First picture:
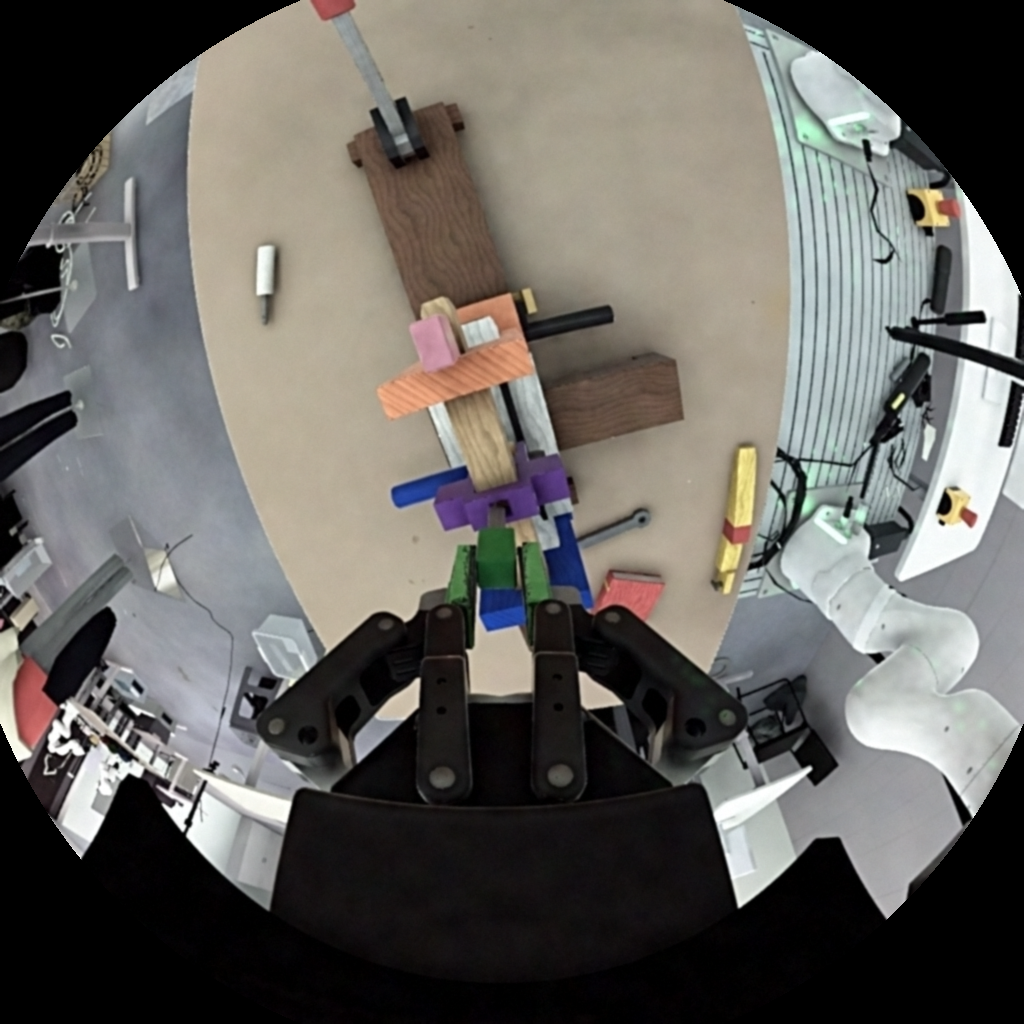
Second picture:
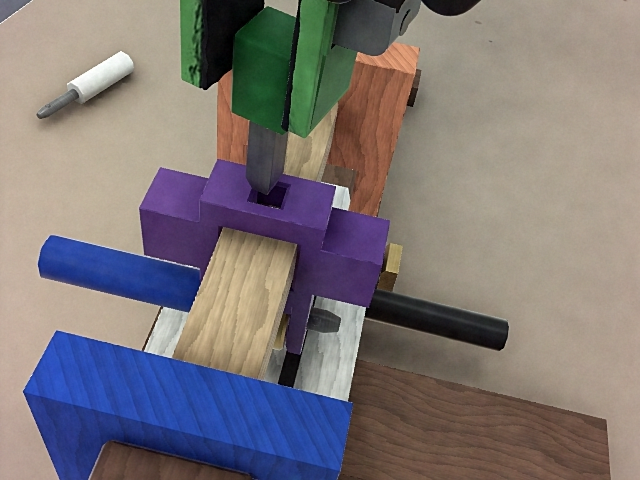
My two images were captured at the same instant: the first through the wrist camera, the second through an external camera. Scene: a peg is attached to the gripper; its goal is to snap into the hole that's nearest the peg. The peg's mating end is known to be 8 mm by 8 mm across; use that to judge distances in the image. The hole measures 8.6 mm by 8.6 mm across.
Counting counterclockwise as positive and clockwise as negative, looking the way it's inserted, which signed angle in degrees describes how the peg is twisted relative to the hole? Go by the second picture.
-16°

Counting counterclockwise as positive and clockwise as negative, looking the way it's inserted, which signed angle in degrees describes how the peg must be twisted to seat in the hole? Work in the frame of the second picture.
16°

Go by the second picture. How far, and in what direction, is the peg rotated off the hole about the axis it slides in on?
16 degrees clockwise

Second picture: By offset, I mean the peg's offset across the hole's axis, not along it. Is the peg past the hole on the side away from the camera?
Yes

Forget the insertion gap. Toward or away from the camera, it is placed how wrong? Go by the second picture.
Too far away from the camera

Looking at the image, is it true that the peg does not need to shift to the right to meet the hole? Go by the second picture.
No
